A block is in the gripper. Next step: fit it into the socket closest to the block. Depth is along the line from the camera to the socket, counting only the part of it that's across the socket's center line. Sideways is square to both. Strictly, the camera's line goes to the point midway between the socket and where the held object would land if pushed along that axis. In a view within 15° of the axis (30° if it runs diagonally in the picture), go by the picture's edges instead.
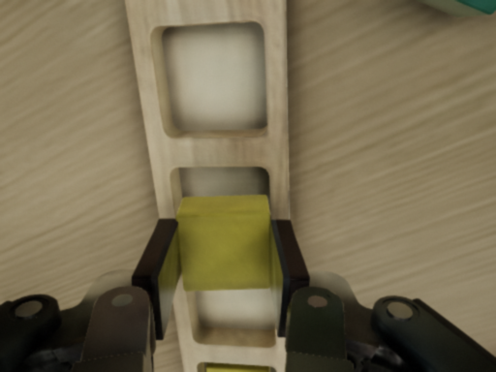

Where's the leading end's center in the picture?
(226, 231)
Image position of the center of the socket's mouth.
(222, 213)
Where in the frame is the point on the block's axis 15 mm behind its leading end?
(225, 252)
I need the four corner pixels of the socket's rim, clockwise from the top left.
(168, 167), (269, 166), (272, 255), (180, 253)
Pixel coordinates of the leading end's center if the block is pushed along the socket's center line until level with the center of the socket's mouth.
(230, 222)
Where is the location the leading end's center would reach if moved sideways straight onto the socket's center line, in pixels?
(218, 221)
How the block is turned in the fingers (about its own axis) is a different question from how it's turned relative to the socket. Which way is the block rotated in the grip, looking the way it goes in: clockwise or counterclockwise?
counterclockwise
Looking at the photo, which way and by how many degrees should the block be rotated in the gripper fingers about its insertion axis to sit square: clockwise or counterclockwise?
clockwise, 3.1°
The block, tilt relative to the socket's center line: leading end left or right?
Left
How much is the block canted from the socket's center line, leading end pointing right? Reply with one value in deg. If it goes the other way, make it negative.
-7.1
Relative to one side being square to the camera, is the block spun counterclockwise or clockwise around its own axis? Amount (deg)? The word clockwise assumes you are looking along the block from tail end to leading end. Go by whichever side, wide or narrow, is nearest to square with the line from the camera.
Counterclockwise, 6.8°
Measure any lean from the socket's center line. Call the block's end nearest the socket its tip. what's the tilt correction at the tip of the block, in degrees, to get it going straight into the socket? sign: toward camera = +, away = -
+3.7°
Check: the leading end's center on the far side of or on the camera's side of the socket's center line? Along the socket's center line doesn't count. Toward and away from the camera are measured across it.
Far side
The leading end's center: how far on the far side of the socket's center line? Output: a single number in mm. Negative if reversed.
3
